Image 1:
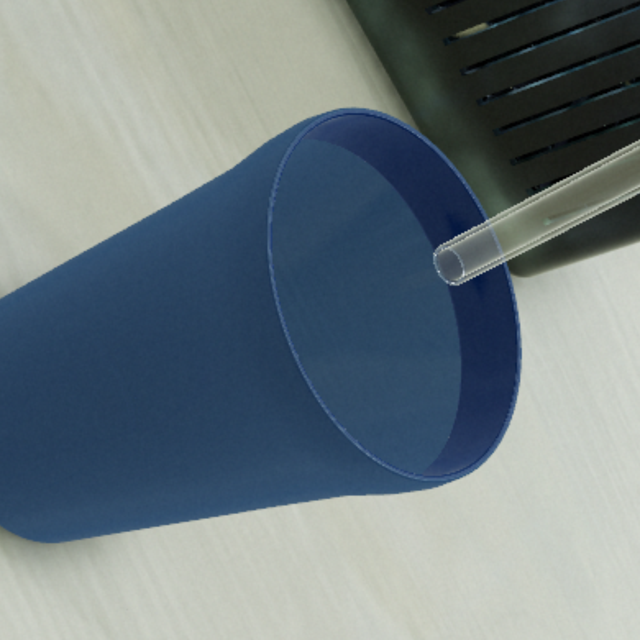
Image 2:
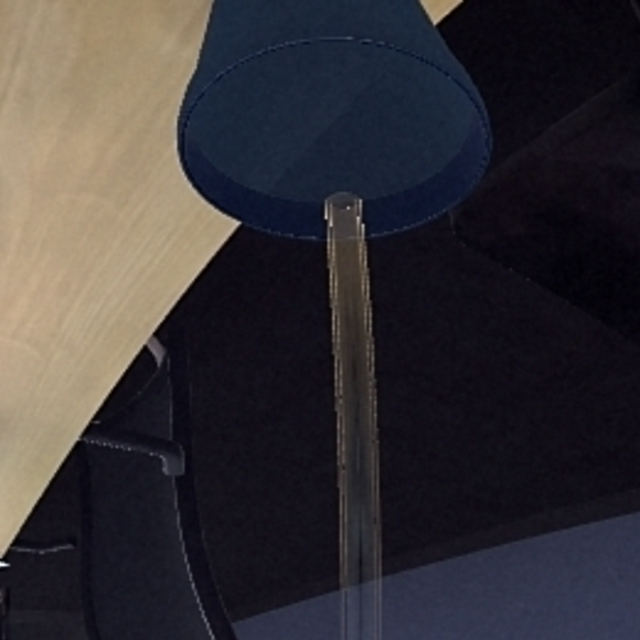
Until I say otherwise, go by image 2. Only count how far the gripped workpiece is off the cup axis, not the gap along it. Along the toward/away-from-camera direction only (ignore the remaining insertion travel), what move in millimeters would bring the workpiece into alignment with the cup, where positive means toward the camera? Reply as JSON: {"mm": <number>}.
{"mm": 3.7}

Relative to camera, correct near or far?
Near

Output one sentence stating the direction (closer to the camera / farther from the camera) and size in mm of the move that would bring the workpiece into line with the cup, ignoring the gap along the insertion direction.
Move it 3.7 mm closer to the camera.

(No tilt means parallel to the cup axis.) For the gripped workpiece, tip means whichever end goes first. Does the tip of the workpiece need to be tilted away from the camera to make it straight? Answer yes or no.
yes
